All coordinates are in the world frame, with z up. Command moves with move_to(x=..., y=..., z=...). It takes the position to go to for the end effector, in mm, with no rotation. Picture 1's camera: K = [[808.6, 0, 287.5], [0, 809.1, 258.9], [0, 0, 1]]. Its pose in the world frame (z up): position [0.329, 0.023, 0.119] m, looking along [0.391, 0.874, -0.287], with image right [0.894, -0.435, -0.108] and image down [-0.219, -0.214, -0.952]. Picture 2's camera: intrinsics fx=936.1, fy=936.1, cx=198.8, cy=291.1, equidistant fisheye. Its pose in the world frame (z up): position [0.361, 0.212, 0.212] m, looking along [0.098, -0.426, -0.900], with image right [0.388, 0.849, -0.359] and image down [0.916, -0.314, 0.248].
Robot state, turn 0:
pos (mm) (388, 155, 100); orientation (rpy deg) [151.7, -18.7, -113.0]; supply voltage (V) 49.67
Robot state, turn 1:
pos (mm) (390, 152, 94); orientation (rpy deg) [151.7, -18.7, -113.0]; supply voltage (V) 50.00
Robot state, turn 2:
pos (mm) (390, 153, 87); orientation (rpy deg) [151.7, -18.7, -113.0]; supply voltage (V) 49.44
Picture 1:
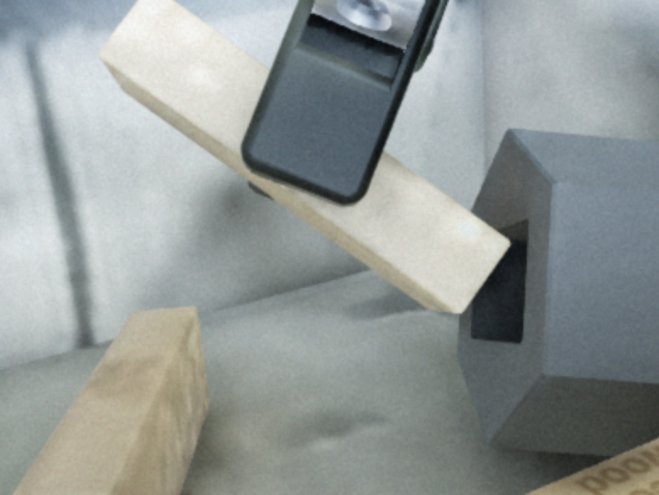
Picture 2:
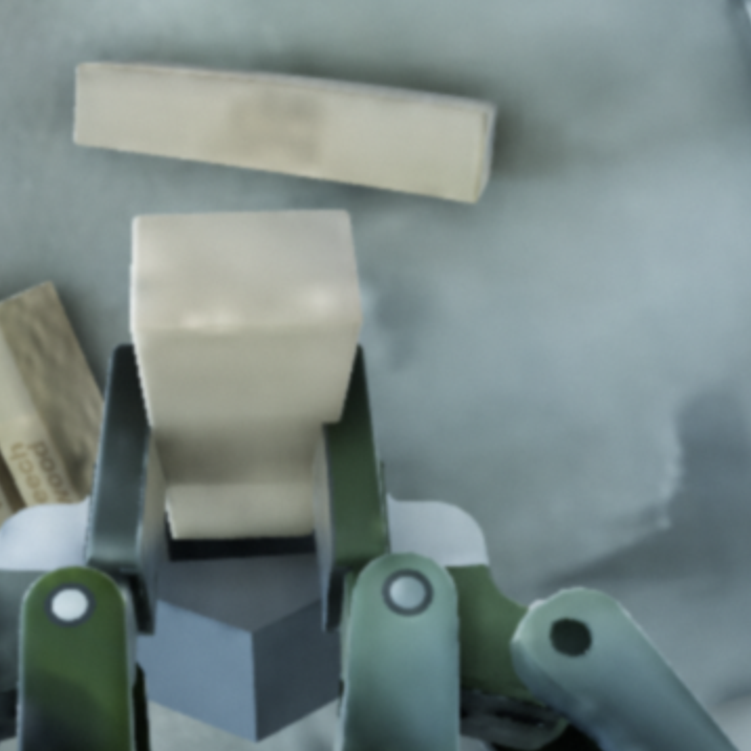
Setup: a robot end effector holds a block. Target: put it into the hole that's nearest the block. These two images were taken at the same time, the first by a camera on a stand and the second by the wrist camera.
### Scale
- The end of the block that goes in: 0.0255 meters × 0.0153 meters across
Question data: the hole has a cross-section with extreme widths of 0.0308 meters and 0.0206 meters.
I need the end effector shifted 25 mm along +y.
move_to(x=390, y=178, z=87)
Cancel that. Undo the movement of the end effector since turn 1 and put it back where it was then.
move_to(x=390, y=152, z=94)
